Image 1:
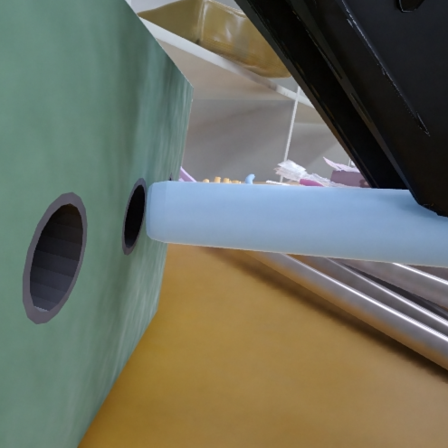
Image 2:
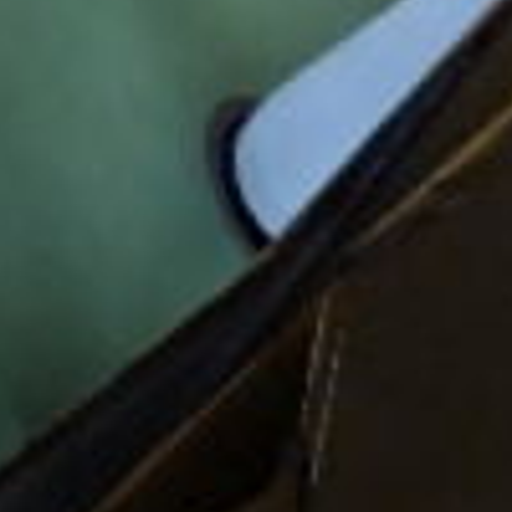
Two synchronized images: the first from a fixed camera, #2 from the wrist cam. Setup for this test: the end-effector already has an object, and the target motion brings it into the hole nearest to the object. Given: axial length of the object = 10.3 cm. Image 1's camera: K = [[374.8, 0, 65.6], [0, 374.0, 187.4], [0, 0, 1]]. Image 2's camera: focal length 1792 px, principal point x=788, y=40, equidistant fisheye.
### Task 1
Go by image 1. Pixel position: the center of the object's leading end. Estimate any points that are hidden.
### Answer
x=148, y=210

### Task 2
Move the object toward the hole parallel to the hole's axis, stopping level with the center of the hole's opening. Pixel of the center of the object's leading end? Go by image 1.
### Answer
x=137, y=208

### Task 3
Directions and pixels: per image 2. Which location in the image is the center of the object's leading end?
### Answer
x=292, y=191

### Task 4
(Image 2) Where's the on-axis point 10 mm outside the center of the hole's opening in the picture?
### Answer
x=383, y=144

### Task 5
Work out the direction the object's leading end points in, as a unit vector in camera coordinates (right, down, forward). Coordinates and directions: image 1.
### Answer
[-0.95, -0.05, 0.30]

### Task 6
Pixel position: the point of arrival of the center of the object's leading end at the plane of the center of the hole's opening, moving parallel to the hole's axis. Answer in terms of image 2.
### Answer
x=268, y=203

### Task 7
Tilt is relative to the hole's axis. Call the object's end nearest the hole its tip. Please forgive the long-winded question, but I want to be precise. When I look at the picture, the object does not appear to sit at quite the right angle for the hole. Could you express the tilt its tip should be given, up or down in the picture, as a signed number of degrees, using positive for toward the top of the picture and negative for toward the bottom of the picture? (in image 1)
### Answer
+7.8°

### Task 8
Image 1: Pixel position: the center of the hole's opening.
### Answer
x=135, y=216

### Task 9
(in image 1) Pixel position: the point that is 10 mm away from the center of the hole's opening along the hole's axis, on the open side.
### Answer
x=183, y=226

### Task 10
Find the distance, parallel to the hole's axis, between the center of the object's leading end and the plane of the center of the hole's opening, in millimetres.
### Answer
2.4 mm

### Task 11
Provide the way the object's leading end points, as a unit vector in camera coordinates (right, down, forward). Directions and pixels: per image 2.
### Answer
[-0.78, 0.47, 0.41]

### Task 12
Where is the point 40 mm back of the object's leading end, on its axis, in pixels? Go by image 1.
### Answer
x=376, y=224

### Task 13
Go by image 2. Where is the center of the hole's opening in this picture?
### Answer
x=281, y=199

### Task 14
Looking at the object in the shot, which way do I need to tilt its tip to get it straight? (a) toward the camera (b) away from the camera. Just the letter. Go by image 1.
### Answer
b

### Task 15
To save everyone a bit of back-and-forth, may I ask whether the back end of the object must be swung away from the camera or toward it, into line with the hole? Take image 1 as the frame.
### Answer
Toward

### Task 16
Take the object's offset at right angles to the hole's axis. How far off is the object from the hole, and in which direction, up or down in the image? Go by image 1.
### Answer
1.8 mm up

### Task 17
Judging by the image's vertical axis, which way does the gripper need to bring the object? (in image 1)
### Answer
Down

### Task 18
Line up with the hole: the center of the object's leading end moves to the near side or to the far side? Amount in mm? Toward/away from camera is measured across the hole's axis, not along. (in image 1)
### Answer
near side, 0.7 mm
